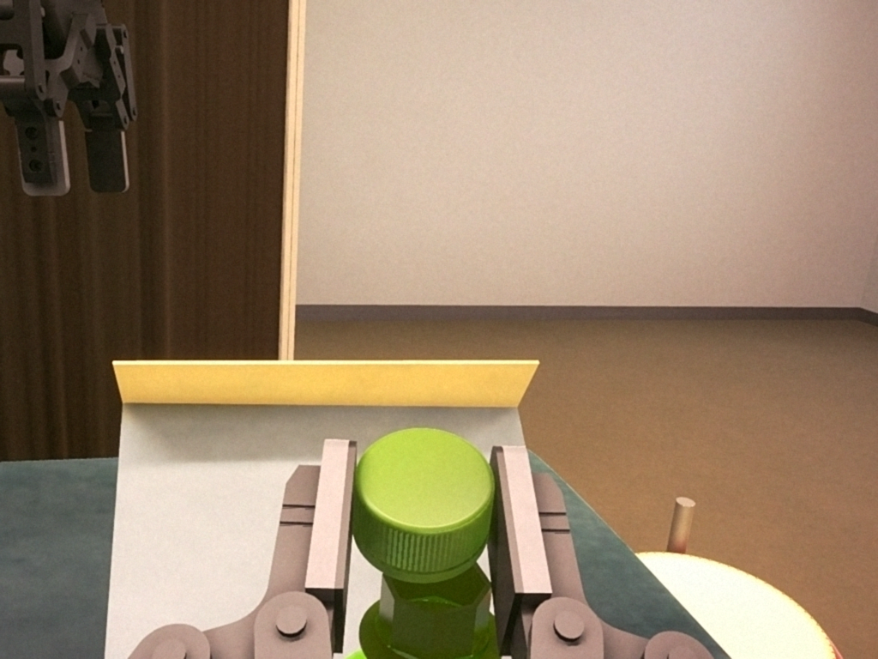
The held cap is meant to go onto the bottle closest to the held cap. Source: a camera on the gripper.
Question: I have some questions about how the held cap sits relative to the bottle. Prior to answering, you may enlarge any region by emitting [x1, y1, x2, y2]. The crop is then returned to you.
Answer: [290, 369, 580, 659]
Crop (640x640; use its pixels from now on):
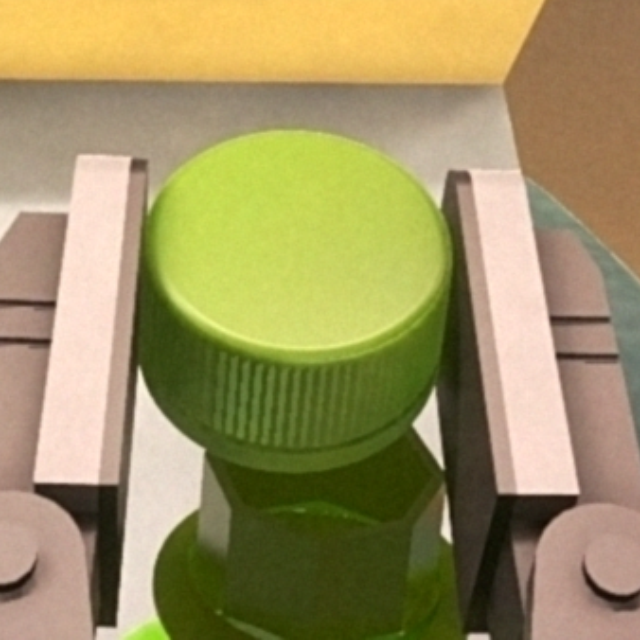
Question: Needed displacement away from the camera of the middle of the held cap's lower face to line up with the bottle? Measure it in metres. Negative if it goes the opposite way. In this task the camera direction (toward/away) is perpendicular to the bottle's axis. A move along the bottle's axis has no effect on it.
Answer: -0.0003
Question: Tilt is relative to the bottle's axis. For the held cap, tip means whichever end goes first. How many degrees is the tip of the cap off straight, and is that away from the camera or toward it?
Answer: 21°, away from the camera
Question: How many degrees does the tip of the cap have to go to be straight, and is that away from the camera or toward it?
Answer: 21°, toward the camera
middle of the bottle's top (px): [326, 464]
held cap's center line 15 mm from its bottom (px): [298, 240]
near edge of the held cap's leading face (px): [274, 472]
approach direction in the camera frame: [-0.09, 0.96, 0.27]
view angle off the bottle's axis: 56°
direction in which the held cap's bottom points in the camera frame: [-0.08, 0.80, 0.60]
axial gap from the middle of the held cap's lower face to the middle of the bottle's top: 0.0133 m
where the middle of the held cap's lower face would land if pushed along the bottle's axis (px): [278, 457]
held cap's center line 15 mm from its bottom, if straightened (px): [301, 206]
